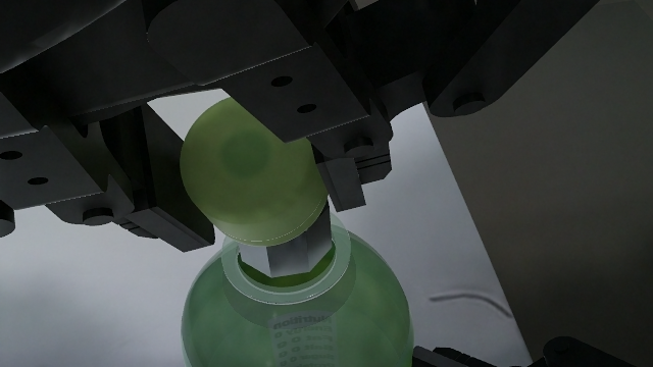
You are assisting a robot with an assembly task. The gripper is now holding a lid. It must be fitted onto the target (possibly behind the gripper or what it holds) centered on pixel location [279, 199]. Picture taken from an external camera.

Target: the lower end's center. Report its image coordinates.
(265, 183)
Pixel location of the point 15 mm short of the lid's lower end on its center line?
(249, 159)
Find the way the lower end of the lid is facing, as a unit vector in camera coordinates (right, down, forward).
[0.15, 0.33, 0.93]
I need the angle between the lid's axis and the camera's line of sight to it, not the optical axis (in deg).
23.5°
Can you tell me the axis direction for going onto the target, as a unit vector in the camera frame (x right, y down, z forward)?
[0.05, 0.70, 0.72]
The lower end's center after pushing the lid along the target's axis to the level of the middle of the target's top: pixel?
(269, 208)
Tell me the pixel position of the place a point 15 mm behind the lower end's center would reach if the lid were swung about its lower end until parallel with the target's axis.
(258, 133)
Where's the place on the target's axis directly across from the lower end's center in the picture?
(276, 174)
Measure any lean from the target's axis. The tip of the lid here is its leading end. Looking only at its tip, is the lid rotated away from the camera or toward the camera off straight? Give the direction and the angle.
Away from the camera, 23.6°
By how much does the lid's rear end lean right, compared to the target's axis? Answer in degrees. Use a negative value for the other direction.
-9.7
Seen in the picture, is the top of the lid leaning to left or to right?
left
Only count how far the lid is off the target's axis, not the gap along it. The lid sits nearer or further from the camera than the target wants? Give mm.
Nearer, 2.4 mm.
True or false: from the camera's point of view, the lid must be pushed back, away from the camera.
True
